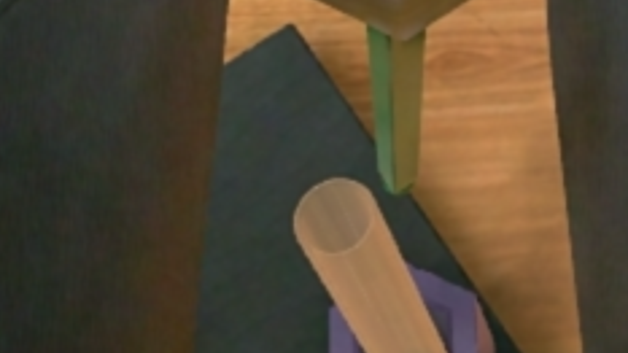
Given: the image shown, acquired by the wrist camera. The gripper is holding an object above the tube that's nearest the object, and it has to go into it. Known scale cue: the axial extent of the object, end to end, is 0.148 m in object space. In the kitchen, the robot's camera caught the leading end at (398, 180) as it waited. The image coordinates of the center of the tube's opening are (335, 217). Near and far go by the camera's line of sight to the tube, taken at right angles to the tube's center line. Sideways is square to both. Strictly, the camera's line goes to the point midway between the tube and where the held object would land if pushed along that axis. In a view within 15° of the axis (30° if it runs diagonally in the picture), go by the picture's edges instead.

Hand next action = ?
Swing the object's rear end 3° left and 19° away from the camera, pivoting on its leading end. Shift the object 10.2 mm left and 9.5 mm away from the camera. Then slide it straight in.
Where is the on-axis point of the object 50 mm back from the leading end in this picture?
(397, 107)
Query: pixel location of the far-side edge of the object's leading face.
(391, 165)
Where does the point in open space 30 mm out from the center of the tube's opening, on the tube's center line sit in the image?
(286, 126)
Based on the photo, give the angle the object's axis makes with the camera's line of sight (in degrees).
9°
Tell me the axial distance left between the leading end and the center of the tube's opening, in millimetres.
20.2 mm
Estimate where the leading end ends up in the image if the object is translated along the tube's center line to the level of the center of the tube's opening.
(424, 238)
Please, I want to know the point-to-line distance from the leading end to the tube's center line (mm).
13.9 mm
